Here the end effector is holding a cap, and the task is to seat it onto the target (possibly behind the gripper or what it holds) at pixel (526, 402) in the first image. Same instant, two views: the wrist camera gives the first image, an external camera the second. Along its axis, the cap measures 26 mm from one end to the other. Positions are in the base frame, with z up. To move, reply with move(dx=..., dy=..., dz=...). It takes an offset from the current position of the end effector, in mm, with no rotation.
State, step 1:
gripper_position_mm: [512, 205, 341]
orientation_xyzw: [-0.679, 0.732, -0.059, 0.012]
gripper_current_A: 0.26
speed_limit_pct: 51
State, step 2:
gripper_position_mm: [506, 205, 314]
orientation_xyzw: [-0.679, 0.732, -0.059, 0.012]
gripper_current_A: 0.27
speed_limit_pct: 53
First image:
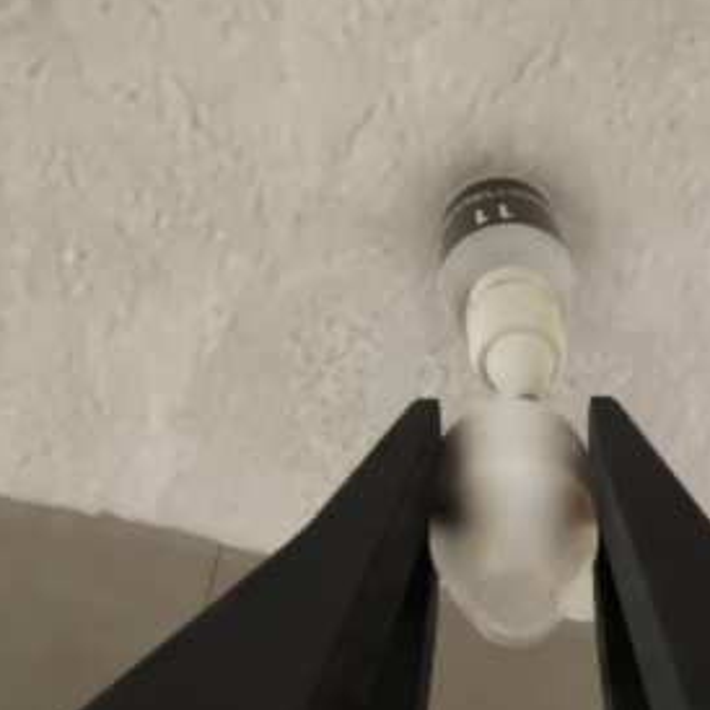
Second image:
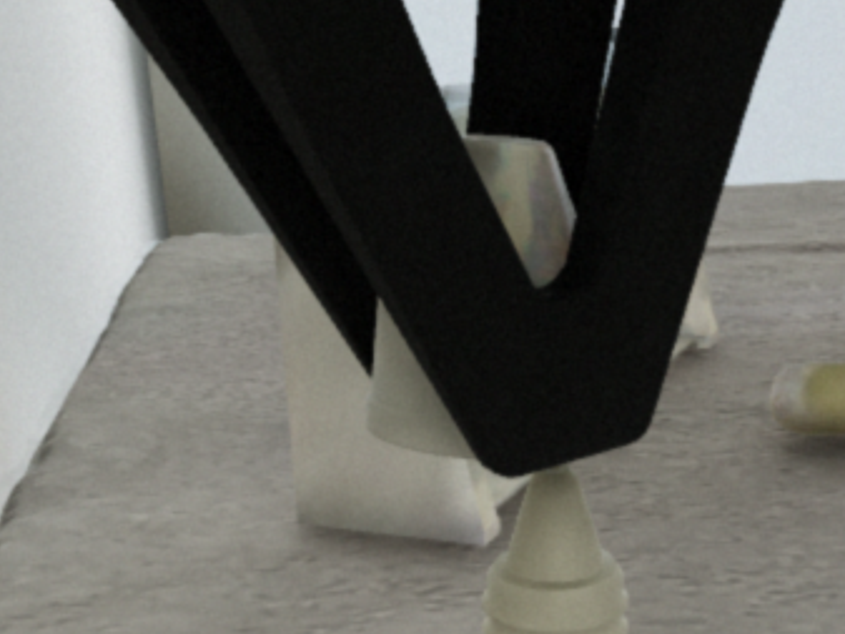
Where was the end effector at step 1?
[512, 205, 341]

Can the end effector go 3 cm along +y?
move(dx=0, dy=30, dz=0)
